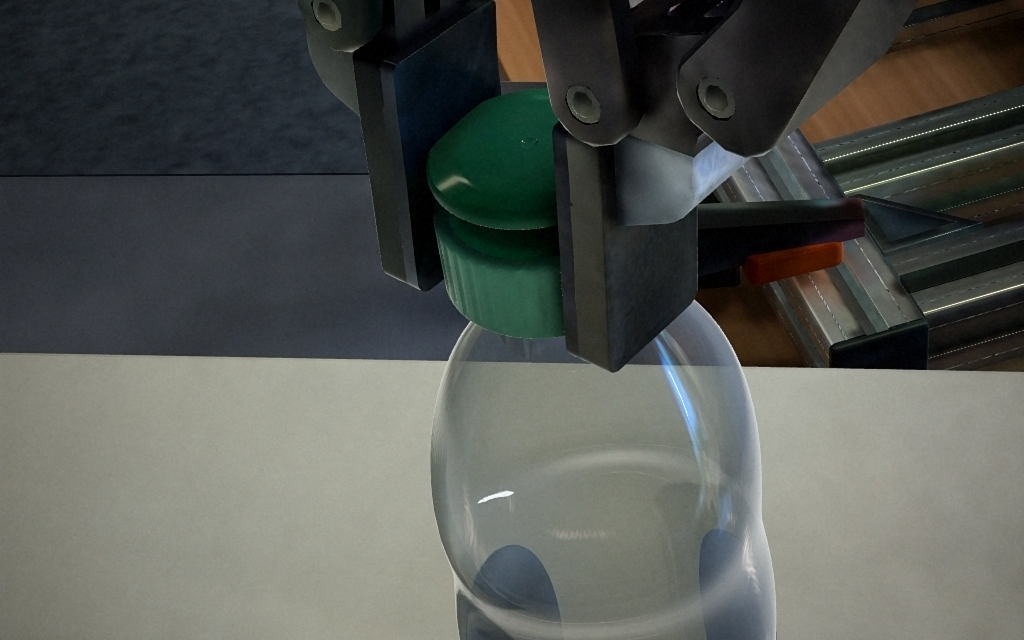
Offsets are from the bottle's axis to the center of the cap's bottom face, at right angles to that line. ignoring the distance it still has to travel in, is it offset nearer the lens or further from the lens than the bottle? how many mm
nearer the lens, 5.8 mm
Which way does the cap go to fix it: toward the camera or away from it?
Away from the camera, 5.8 mm.
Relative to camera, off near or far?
Near
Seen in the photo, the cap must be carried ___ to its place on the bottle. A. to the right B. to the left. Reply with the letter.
A
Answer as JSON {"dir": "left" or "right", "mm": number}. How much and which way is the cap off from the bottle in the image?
{"dir": "left", "mm": 2.4}
